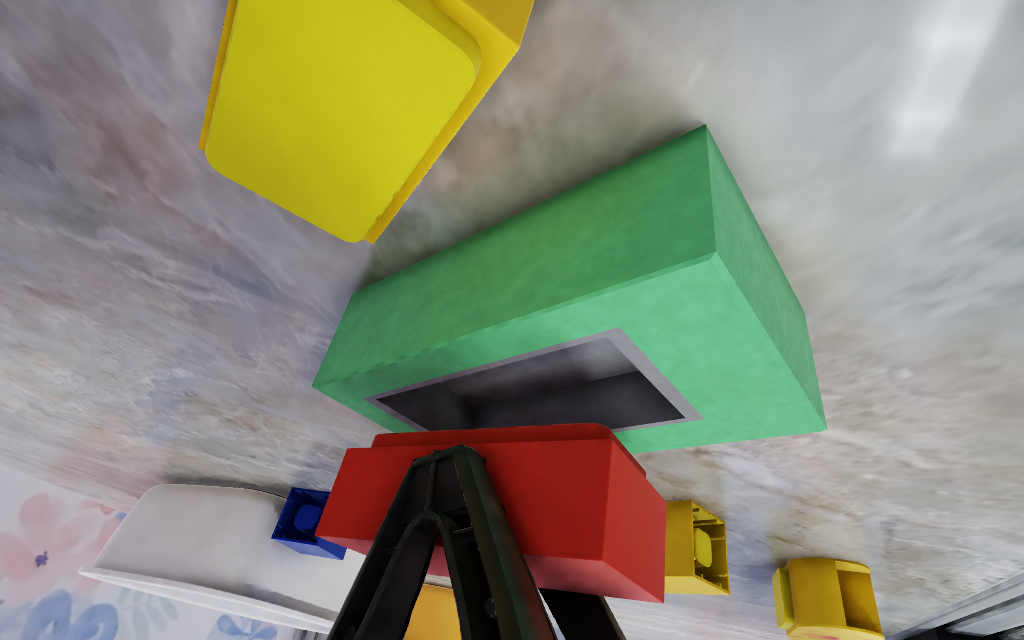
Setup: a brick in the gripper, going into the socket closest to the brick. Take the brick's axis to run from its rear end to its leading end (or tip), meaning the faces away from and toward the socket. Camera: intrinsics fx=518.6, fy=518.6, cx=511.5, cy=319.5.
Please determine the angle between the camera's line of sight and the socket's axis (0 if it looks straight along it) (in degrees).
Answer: 64 degrees
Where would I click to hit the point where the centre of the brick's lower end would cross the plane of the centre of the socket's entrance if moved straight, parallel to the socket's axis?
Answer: (510, 414)
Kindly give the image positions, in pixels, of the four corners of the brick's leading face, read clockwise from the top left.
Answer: (369, 433), (604, 420), (650, 475), (435, 475)
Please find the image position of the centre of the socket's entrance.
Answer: (518, 407)
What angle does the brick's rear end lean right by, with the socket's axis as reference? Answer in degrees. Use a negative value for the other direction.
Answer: -1
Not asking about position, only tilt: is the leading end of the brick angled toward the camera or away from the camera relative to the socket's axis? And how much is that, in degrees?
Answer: Toward, 1 degree
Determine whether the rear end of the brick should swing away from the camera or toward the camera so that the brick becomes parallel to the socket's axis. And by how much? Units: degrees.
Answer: Toward, 1 degree
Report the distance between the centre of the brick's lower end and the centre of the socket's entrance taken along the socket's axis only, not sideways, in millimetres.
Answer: 10 mm
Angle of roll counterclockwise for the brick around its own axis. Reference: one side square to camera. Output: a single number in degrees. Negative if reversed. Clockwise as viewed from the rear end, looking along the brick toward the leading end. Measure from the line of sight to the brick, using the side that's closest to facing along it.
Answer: 34
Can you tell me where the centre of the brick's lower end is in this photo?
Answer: (503, 453)
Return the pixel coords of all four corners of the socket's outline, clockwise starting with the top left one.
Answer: (375, 399), (606, 336), (685, 418), (463, 451)
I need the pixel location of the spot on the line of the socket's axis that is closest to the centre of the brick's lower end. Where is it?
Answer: (511, 447)
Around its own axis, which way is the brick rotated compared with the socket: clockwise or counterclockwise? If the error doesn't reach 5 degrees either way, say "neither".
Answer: Clockwise
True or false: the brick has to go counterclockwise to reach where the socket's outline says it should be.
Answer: True.
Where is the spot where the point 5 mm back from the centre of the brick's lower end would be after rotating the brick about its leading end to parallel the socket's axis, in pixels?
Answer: (498, 475)
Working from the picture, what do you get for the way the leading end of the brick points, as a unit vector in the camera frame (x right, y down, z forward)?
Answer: [0.18, -0.81, 0.56]
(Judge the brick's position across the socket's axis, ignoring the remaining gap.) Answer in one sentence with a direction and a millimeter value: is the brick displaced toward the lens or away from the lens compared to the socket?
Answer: It is displaced 4 mm away from the lens.
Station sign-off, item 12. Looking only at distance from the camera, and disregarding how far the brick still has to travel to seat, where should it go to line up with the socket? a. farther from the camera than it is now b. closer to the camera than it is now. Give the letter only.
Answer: b
